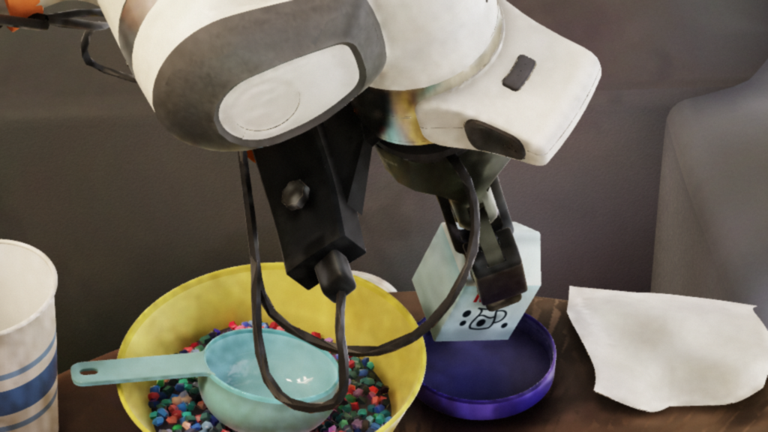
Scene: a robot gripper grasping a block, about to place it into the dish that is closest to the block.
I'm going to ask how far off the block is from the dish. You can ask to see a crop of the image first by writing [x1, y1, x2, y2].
[270, 72, 630, 432]
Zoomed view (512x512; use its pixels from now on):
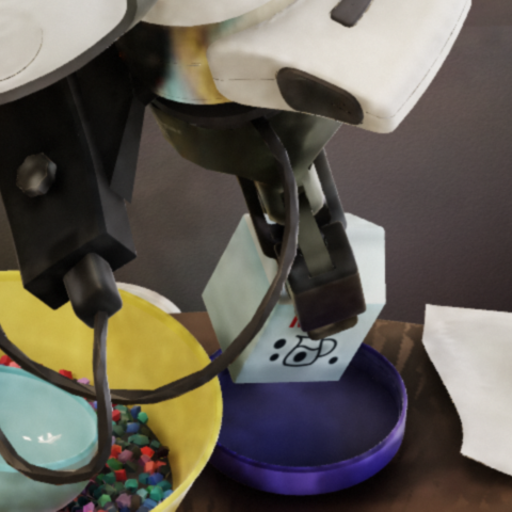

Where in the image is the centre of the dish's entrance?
x=298, y=395

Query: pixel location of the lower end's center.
x=269, y=338

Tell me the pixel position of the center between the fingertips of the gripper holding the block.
x=316, y=283

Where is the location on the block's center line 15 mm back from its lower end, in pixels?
x=281, y=317

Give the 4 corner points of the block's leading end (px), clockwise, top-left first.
x=200, y=295, x=305, y=293, x=338, y=381, x=231, y=385

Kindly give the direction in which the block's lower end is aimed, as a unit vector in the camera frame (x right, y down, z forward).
[-0.31, 0.64, 0.70]

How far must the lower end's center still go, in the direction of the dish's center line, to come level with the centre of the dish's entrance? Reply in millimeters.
14 mm

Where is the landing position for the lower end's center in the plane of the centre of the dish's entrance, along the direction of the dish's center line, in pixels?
x=269, y=363

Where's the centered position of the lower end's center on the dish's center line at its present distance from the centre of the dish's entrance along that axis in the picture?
x=298, y=370

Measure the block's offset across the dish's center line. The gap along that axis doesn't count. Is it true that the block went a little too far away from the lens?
Yes

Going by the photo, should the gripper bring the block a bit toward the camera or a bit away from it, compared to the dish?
A bit toward the camera, 21 mm.

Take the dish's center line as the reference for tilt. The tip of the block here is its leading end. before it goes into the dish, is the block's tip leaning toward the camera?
no

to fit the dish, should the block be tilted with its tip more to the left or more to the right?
right

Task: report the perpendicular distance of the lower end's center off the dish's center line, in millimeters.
24
